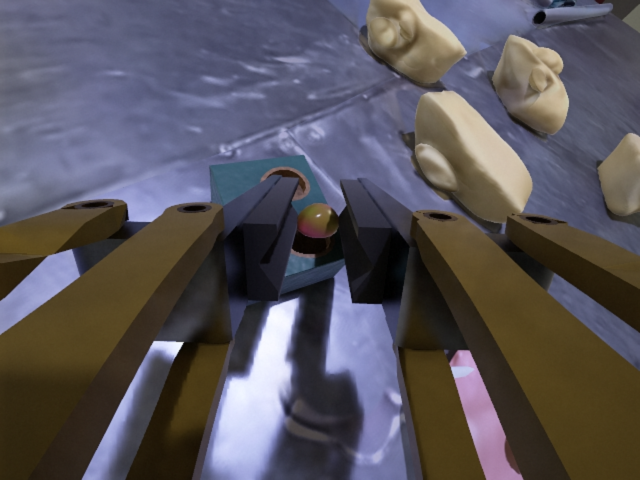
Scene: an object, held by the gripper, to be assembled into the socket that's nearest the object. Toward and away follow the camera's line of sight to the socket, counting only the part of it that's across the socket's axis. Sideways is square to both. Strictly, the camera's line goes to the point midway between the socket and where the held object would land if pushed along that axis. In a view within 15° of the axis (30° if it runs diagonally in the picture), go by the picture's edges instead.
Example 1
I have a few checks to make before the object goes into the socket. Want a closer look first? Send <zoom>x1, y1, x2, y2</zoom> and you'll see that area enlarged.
<zoom>260, 190, 360, 290</zoom>
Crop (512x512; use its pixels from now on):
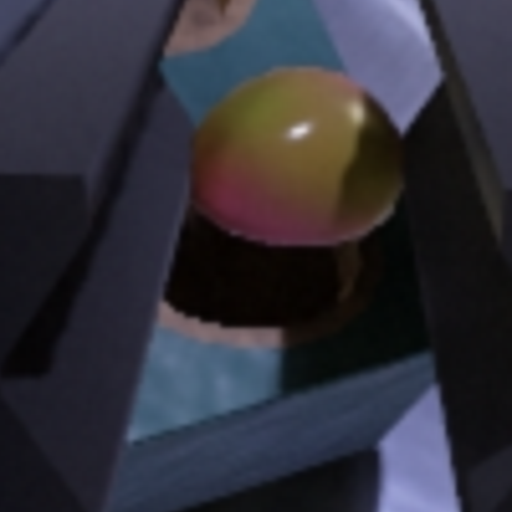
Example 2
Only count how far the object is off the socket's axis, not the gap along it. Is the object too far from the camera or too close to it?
Too far from the camera, by 2.8 mm.
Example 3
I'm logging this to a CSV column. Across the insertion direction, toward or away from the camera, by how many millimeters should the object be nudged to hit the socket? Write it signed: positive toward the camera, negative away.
2.8
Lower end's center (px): (288, 177)
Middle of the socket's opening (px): (251, 247)
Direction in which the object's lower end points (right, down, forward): [-0.28, 0.46, 0.84]
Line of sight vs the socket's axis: 32°
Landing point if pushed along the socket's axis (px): (262, 224)
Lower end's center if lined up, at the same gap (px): (277, 200)
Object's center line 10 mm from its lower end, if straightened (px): (322, 118)
